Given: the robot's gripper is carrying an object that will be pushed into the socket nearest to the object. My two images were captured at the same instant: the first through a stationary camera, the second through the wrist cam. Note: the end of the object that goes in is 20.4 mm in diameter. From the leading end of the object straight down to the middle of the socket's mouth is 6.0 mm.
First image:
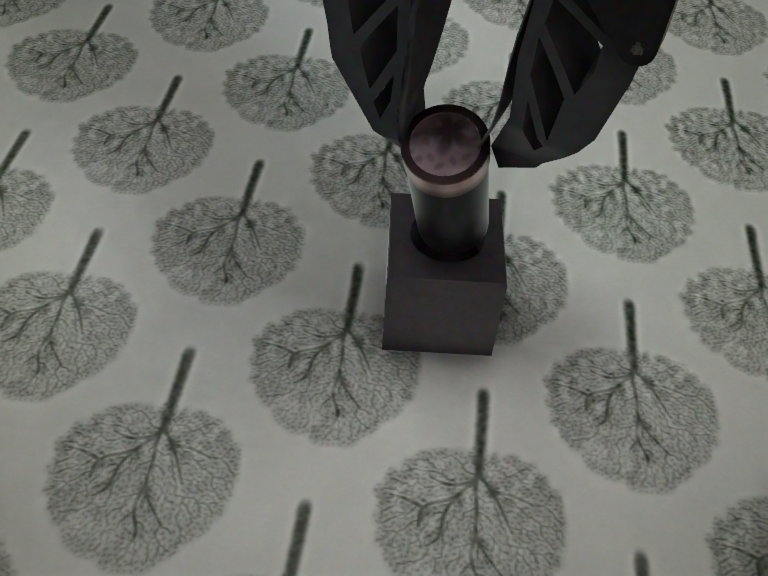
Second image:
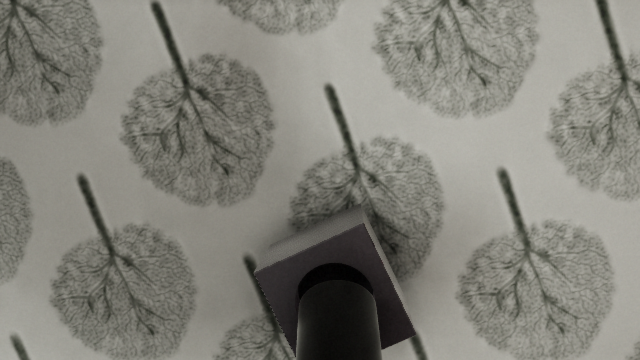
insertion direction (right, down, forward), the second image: [0.05, -0.12, 0.99]
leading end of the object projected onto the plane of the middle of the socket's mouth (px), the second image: (337, 301)
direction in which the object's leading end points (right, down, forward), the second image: [0.01, -0.51, 0.86]
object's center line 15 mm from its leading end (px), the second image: (338, 354)
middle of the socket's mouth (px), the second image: (334, 301)
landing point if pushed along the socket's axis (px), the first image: (450, 235)
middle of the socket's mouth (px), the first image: (447, 234)
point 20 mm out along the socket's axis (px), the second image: (332, 331)
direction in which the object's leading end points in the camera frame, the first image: [0.11, 0.32, 0.94]
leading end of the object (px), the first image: (452, 220)
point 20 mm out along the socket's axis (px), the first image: (455, 182)
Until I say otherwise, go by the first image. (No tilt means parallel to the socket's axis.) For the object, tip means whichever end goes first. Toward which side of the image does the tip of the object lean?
Right
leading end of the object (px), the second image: (337, 309)
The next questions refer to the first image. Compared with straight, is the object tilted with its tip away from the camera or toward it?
It's tilted with its tip away from the camera.
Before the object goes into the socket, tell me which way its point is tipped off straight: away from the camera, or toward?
Away
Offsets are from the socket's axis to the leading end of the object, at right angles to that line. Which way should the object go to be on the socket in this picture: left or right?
left
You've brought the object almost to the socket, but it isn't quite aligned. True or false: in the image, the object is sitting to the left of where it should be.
False
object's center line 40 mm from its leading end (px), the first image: (446, 155)
